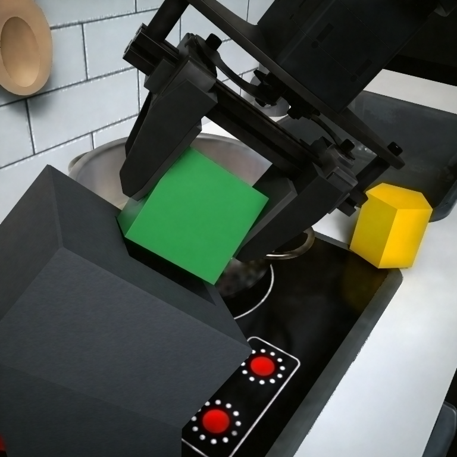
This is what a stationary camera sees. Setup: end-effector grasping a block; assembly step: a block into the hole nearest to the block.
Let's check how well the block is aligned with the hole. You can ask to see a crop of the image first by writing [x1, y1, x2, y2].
[60, 100, 300, 340]
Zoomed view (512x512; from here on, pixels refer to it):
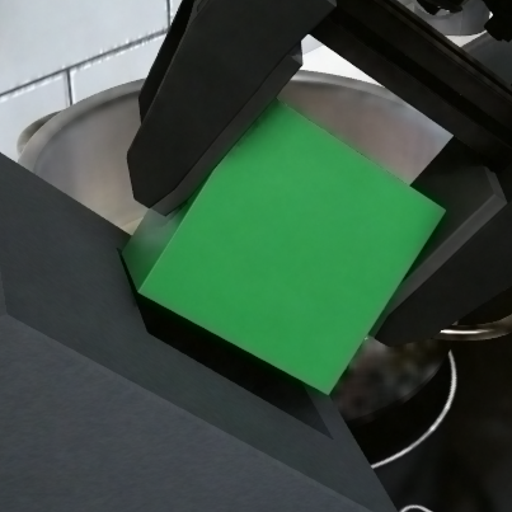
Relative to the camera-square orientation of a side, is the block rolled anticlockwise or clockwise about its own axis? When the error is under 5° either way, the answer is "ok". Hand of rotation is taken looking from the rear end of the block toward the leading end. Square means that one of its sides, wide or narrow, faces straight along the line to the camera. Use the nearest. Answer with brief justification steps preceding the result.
Across its leading end, its midline runs from (128, 271) to (309, 370)
Square to the camera, that would run from (129, 265) to (313, 379)
So it's rolled about 18° anticlockwise
Answer: Anticlockwise
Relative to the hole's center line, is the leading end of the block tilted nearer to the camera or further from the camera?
Nearer
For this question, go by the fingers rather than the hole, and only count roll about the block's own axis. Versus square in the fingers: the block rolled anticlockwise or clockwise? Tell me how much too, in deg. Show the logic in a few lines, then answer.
Across its leading end, its midline runs from (128, 271) to (309, 370)
Square in the fingers, that would run from (128, 272) to (308, 369)
So it's rolled about 2° clockwise
Answer: Clockwise, 2°
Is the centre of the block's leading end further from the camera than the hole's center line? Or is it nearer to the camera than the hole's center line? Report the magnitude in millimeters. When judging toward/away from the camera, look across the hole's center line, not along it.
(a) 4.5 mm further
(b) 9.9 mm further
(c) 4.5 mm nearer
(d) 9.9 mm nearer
c
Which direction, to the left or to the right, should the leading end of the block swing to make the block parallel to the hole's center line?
Left
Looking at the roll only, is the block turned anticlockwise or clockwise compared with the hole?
Clockwise
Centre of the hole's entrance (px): (224, 343)
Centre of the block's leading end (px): (222, 323)
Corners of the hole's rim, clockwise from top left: (115, 246), (283, 350), (334, 440), (147, 332)
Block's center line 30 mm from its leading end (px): (314, 176)
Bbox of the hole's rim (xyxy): [115, 246, 334, 440]
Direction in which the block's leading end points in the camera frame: [-0.54, 0.84, 0.06]
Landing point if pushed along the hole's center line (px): (208, 338)
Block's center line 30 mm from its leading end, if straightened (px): (333, 192)
